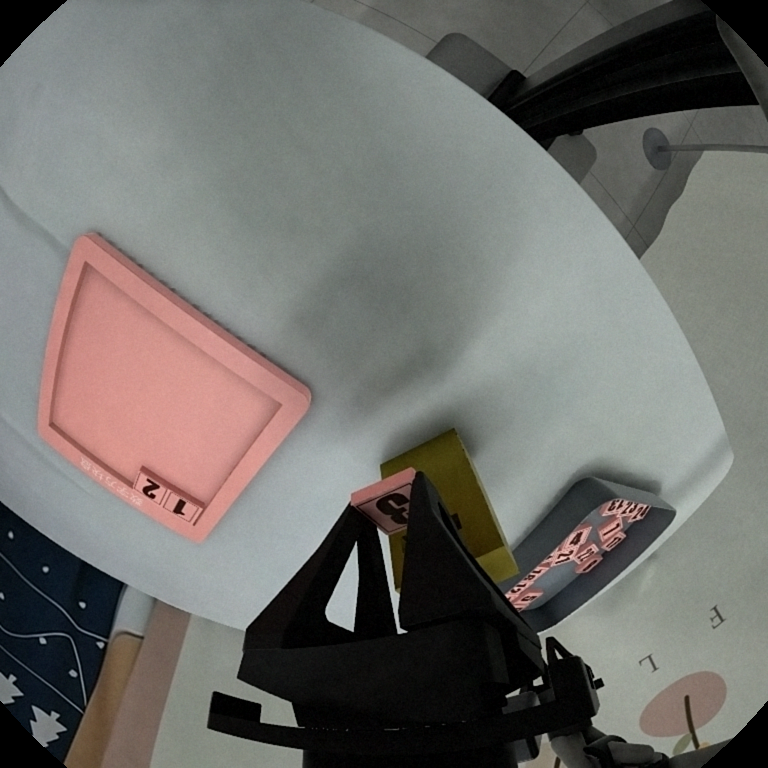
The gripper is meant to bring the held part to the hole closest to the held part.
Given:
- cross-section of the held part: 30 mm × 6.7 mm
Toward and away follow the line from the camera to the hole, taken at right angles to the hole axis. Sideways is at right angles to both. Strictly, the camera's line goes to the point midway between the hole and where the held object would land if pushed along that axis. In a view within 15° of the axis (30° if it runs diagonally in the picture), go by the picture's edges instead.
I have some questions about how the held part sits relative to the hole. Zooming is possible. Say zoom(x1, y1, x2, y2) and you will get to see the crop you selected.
zoom(360, 450, 520, 610)
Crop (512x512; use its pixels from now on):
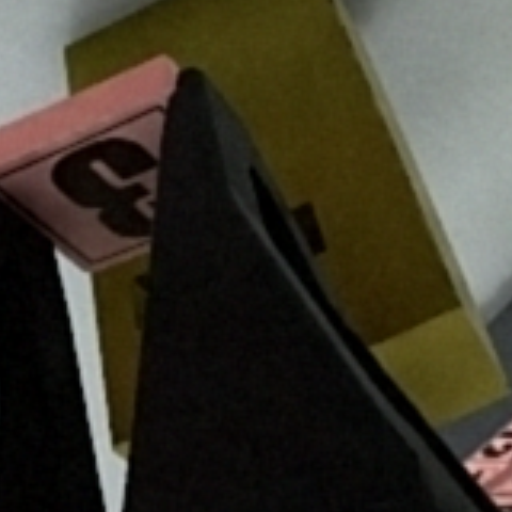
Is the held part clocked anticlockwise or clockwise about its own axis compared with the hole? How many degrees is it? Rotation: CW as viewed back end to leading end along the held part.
4° clockwise
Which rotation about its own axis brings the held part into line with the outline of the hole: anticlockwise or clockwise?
Anticlockwise
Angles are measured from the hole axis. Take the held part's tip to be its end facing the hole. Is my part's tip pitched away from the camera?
Yes.
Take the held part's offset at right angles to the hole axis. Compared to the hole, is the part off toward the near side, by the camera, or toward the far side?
Toward the near side, 7.9 mm.
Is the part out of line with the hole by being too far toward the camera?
Yes
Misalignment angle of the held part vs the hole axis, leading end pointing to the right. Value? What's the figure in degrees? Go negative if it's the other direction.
4
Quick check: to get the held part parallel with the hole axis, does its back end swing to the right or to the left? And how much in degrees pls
4° right
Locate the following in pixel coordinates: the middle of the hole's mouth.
(224, 267)
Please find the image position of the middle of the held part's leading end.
(174, 222)
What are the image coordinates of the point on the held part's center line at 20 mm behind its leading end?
(104, 156)
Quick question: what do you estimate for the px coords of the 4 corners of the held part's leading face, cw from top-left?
(83, 238), (263, 164), (272, 202), (87, 275)
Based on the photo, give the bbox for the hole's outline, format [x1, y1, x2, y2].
[129, 200, 327, 330]
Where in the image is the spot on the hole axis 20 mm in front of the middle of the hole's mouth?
(171, 205)
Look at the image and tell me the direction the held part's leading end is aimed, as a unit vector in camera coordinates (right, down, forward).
[0.52, 0.69, 0.50]
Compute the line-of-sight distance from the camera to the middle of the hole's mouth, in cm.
18.7 cm
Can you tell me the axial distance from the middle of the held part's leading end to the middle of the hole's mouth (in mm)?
25.2
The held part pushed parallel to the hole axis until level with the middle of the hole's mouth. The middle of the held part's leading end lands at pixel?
(243, 299)
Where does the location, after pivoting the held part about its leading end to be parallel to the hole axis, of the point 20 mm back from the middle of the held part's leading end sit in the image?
(108, 145)
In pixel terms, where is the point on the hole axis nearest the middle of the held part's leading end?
(155, 187)
